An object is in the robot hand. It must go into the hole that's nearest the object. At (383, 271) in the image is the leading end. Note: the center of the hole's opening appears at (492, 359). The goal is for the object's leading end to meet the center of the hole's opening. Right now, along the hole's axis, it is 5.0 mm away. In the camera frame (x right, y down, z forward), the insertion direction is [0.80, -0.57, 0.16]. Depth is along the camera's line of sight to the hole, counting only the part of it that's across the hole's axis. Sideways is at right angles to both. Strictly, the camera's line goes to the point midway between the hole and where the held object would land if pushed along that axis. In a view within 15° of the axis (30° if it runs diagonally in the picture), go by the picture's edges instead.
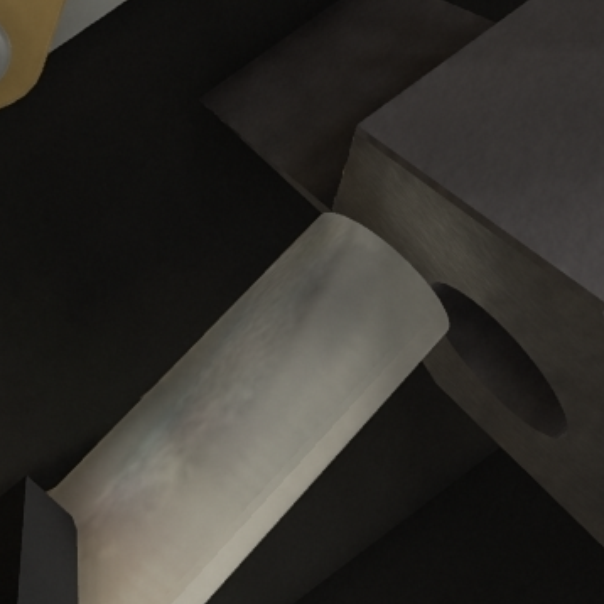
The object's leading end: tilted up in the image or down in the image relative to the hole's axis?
up
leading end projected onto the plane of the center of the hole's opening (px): (418, 244)
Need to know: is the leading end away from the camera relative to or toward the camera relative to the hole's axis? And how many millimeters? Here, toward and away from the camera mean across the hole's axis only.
toward, 7 mm
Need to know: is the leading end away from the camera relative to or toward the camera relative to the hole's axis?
toward
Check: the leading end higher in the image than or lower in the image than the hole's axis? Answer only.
higher
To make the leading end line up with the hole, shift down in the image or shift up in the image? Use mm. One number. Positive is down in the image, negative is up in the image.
15
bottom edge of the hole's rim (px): (561, 439)
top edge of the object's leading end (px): (320, 215)
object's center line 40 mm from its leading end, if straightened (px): (79, 504)
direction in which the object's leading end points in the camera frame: [0.70, -0.68, 0.21]
